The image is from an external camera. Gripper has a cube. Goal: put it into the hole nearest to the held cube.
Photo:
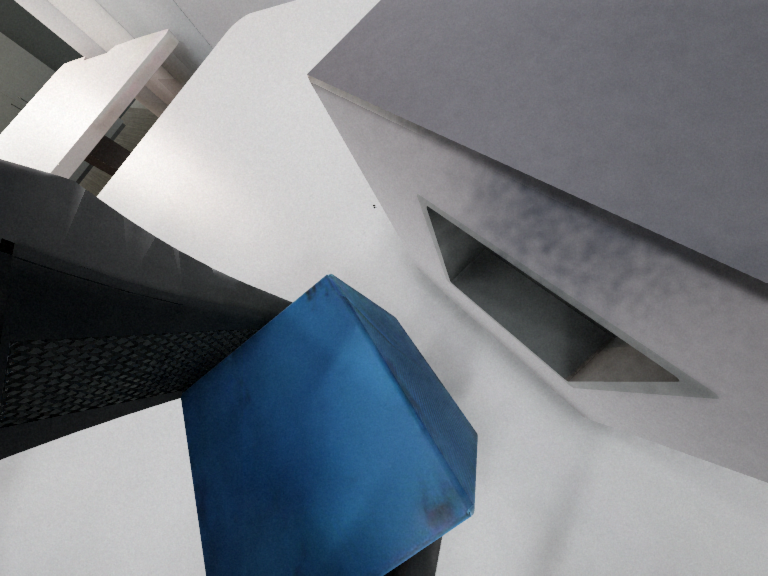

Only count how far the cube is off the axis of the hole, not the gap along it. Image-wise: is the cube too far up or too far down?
Too far up
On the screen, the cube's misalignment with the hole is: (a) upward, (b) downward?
(a) upward
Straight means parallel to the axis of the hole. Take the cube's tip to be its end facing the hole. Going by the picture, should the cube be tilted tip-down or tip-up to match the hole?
tip-up
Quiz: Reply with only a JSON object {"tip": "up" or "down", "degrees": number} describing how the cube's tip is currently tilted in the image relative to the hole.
{"tip": "down", "degrees": 6}
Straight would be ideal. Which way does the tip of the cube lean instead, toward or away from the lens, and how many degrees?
Toward the lens, 2°
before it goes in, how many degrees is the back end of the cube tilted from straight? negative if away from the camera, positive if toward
-2°
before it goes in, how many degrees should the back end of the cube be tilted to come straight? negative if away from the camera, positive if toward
+2°
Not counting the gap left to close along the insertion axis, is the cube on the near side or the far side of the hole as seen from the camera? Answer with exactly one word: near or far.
near
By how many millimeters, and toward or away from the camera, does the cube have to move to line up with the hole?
2.9 mm away from the camera.
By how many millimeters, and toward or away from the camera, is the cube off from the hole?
2.9 mm toward the camera.
